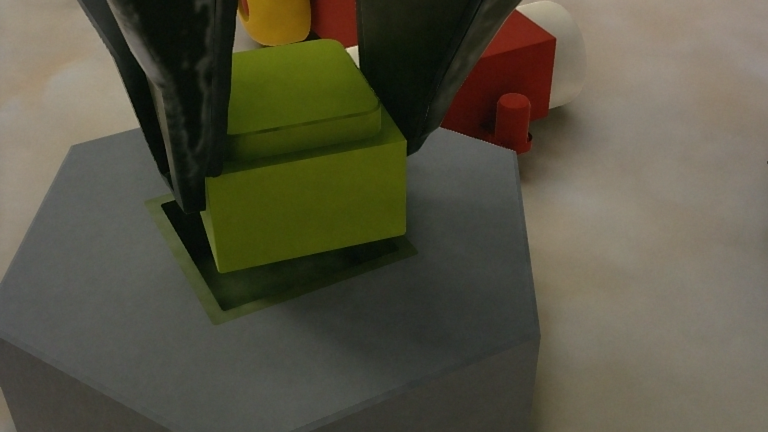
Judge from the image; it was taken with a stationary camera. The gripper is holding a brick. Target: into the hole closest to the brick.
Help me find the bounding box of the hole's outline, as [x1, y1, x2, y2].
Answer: [159, 156, 400, 311]
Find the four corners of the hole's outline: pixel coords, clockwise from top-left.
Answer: [159, 204], [320, 156], [400, 249], [222, 311]
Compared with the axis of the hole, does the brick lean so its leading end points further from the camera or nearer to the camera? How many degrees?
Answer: Nearer, 0.8°
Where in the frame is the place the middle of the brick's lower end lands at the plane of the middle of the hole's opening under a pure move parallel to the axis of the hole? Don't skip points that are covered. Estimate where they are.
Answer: [292, 220]
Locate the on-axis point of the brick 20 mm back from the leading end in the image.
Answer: [283, 102]
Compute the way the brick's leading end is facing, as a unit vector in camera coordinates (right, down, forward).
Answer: [0.00, 0.80, 0.60]
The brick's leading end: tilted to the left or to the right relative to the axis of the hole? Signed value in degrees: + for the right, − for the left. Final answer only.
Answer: -0.2
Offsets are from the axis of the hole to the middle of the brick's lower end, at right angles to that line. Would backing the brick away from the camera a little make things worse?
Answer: Yes
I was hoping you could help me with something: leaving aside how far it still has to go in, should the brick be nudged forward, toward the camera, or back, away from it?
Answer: forward
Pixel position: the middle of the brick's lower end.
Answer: [291, 200]
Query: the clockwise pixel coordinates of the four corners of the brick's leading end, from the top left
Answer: [186, 169], [351, 139], [406, 235], [219, 275]
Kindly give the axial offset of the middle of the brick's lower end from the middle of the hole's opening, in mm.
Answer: 4.5 mm
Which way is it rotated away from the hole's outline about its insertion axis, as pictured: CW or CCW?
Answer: CW
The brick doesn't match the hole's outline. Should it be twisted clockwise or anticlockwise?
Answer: anticlockwise
